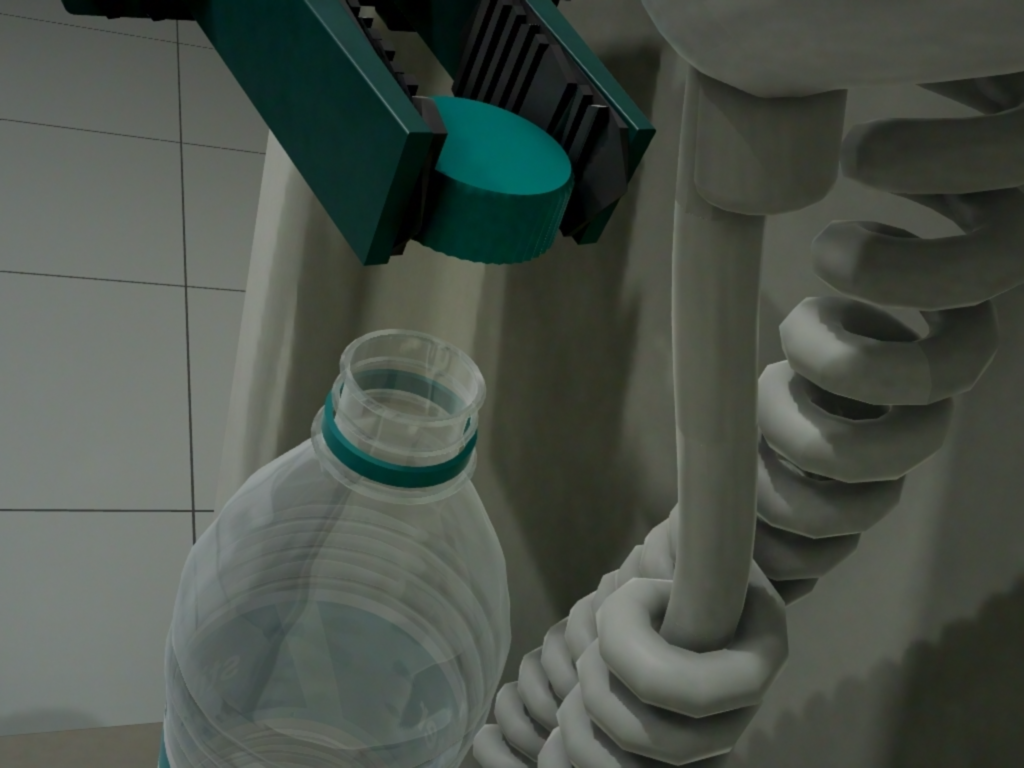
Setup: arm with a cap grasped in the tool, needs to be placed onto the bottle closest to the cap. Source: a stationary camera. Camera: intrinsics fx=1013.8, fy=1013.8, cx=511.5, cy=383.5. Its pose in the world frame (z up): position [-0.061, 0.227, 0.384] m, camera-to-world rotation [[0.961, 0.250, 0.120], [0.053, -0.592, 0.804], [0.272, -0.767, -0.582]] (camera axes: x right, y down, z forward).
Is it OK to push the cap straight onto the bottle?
No. Tilt the cap's rear end 3 degrees further from the camera, pivoting on its leading end. Then slide it straight on.

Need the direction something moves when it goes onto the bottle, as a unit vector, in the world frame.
[0.00, 0.00, -1.00]

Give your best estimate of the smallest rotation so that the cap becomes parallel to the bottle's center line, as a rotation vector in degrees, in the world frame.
[-3, -1, 0]
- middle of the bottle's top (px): (415,372)
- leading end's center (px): (464,206)
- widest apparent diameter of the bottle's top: 150 px
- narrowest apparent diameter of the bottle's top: 89 px
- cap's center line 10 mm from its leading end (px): (480,153)
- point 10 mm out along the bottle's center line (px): (427,329)
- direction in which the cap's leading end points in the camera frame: [-0.29, 0.73, 0.61]
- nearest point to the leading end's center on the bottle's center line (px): (461,204)
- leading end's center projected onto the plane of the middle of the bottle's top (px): (417,374)
